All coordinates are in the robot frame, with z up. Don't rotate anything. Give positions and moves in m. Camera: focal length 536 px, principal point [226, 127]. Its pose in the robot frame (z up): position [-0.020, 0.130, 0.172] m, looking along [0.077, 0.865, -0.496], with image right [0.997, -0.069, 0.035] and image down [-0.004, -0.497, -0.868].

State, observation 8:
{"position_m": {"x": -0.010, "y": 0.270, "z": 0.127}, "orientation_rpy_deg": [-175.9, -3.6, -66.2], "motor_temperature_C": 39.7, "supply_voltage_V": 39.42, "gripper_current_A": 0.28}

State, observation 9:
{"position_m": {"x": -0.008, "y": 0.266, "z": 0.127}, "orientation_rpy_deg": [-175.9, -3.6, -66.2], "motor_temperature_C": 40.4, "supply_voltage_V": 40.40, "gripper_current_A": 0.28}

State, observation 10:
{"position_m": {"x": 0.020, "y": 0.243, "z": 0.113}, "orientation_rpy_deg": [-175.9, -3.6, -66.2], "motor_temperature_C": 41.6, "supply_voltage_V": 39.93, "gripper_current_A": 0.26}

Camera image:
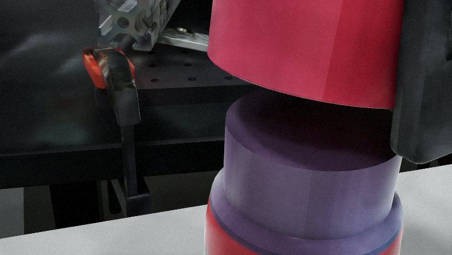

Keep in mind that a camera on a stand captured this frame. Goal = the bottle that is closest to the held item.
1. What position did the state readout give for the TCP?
{"x": 0.020, "y": 0.243, "z": 0.113}
